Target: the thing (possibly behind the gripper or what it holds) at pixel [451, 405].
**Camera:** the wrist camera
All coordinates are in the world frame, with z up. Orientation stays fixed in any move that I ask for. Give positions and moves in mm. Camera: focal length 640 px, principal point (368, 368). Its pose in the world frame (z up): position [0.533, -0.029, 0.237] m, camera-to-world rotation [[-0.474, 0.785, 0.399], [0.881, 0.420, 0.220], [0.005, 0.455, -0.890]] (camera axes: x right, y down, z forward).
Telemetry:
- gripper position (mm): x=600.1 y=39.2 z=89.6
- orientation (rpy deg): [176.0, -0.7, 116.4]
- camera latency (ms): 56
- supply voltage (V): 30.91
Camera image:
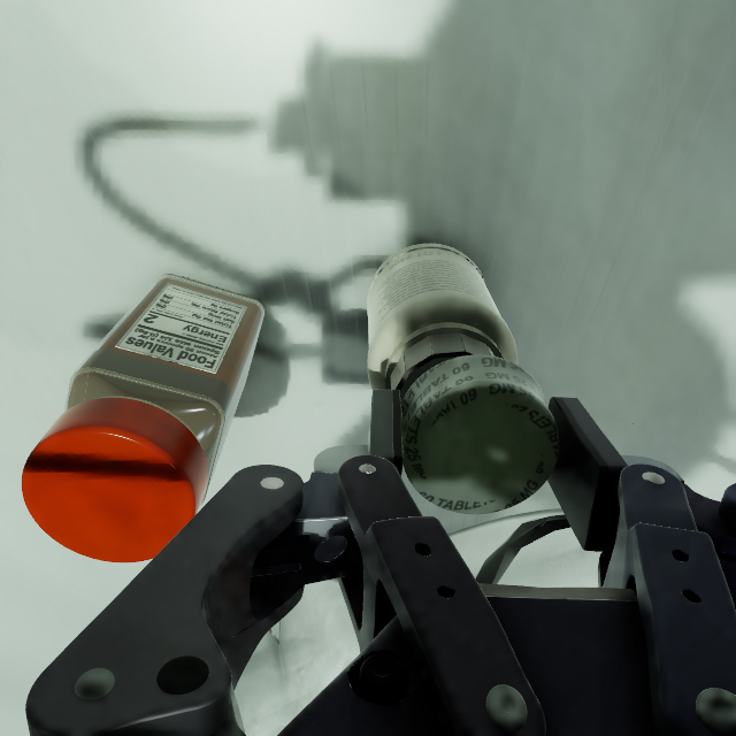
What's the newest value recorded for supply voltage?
30.91 V
